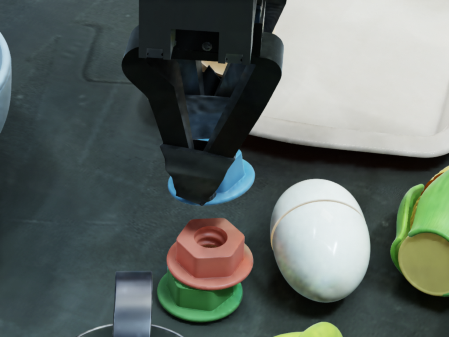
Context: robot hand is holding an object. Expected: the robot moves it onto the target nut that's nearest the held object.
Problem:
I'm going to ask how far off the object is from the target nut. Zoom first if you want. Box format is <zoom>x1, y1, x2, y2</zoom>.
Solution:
<zoom>110, 130, 290, 310</zoom>
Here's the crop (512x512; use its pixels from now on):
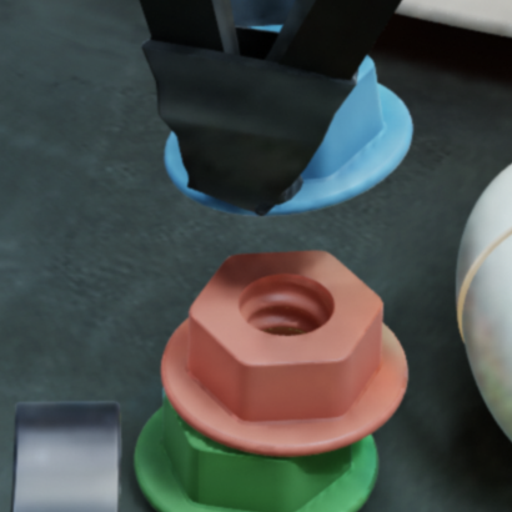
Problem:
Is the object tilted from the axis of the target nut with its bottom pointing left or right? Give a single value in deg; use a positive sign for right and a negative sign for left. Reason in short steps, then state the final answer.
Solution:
Bottom at (289, 149)
10 mm back along its center line: (279, 87)
If it were straight, that would be at (291, 90)
The difference has a component of 11.8 px left
At about 7.36 px/mm, that's 11.8 / 7.36 = 1.6 mm
Its upper end leans asin(1.6 / 10) = 9° that way, so its bottom points right
Final answer: 9
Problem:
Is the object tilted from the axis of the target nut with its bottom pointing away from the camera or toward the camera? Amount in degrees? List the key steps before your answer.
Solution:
If it were straight, the object would be seen about 52° from end-on
It's seen about 58° from end-on
Its upper end leans 58 - 52 = 6° away from the camera, so its bottom points toward the camera
Final answer: toward, 6°
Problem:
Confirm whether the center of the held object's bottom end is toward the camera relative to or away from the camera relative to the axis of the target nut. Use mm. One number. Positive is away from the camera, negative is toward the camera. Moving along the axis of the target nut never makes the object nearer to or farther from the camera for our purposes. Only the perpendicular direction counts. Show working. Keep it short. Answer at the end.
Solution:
Bottom at (289, 149), target nut at (285, 304)
Gap along the axis ≈ 16.6 mm
Pushed straight on, it lands at (286, 242)
Its miss has a component of 62.0 px away from the camera
Scale that way ≈ 4.6 px/mm
Offset = 62.0 / 4.6 = 13.5 mm
Final answer: 13.5
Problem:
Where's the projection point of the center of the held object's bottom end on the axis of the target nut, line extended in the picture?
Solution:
(288, 210)
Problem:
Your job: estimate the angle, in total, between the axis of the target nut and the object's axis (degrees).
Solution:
10°
